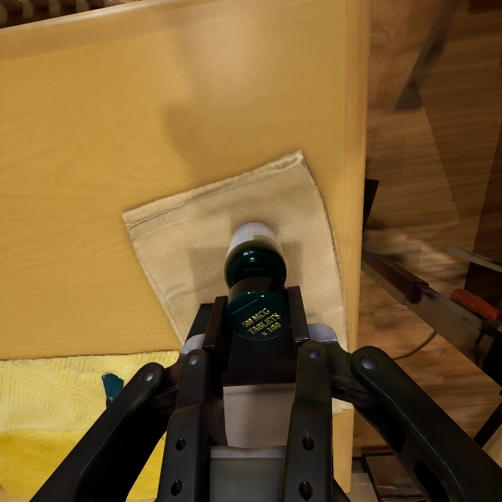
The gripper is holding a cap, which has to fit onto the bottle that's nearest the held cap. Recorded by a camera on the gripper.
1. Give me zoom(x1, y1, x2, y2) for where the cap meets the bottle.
zoom(200, 260, 310, 370)
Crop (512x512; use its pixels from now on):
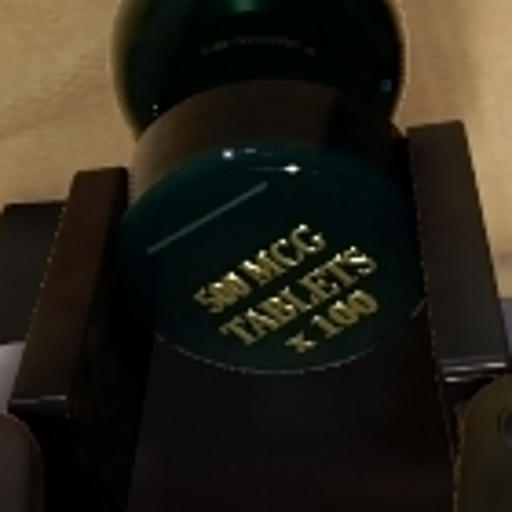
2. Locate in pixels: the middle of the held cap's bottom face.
(272, 193)
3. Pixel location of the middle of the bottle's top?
(258, 140)
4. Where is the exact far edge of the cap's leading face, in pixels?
(274, 293)
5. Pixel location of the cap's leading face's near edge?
(270, 76)
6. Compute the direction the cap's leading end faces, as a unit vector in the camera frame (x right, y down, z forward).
[0.02, -0.51, 0.86]
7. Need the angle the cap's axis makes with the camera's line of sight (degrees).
44.4
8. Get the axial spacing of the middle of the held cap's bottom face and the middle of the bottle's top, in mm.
8.0
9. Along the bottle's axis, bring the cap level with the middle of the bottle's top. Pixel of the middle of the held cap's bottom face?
(271, 162)
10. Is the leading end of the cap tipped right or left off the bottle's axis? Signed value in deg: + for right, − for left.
0.7
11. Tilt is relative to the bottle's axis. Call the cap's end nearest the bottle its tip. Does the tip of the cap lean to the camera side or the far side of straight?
It leans to the camera side, by 11.3°.
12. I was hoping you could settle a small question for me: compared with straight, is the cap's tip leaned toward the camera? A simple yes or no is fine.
Yes
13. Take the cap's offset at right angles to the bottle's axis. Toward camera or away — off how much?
3.6 mm away from the camera.
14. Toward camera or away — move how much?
3.6 mm toward the camera.
